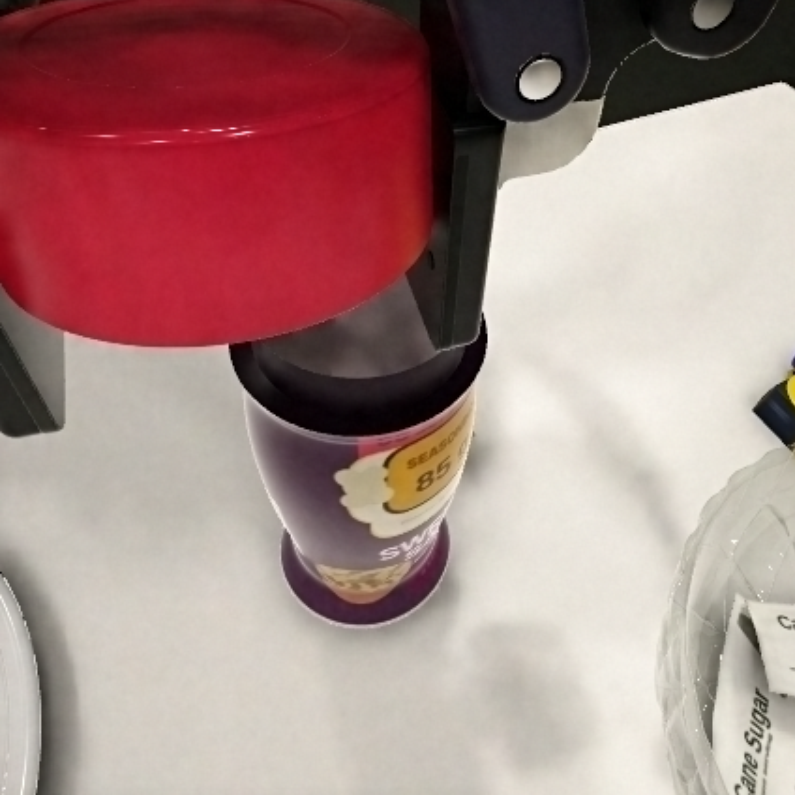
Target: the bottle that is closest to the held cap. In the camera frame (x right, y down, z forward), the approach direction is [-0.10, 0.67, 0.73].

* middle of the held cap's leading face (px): (229, 220)
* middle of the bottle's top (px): (360, 288)
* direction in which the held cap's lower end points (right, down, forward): [-0.04, 0.80, 0.60]
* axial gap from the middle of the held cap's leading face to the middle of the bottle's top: 38.9 mm
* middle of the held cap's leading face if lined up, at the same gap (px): (355, 105)
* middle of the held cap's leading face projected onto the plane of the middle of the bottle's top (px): (264, 406)
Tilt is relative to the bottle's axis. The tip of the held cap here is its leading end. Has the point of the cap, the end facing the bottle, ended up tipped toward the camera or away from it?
Toward the camera
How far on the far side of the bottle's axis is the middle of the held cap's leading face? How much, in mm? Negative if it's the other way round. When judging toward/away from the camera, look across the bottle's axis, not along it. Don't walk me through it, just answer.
-24.5
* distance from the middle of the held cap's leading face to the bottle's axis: 30.4 mm
